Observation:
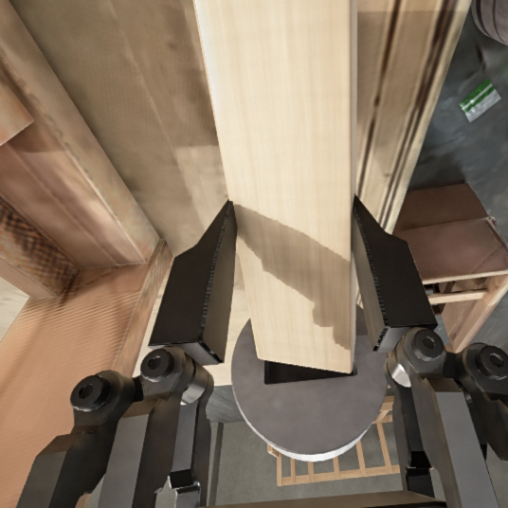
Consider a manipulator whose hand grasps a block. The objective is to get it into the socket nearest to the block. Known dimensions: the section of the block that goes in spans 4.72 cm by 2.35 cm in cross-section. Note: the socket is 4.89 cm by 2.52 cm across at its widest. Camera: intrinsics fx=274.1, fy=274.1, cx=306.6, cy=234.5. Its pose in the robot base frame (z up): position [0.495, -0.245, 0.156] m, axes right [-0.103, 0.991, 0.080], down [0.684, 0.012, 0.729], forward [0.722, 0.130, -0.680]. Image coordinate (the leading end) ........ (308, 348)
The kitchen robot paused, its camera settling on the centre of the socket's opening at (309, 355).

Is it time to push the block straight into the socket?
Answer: Not yet. Swing the block's back end 24.3° closer to the camera, pivoting on its leading end. Turn it 17.1° counterclockwise, as seen from its back end. Then slide it straight in.
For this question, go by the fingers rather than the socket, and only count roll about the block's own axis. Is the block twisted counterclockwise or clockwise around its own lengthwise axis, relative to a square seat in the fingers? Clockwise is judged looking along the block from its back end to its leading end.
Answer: Clockwise
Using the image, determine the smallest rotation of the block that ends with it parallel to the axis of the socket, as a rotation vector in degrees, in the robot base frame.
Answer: [-4, 24, 1]
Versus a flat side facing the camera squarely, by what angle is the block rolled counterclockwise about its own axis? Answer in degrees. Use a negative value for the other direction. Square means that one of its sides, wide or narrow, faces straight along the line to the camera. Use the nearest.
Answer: -17.3
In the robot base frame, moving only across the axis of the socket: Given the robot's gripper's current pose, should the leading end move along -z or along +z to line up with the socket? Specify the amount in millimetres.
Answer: 0.0 mm
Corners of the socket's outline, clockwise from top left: (265, 336), (349, 328), (358, 375), (263, 385)
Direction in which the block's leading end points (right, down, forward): [0.06, 0.92, 0.39]
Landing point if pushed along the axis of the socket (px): (308, 355)
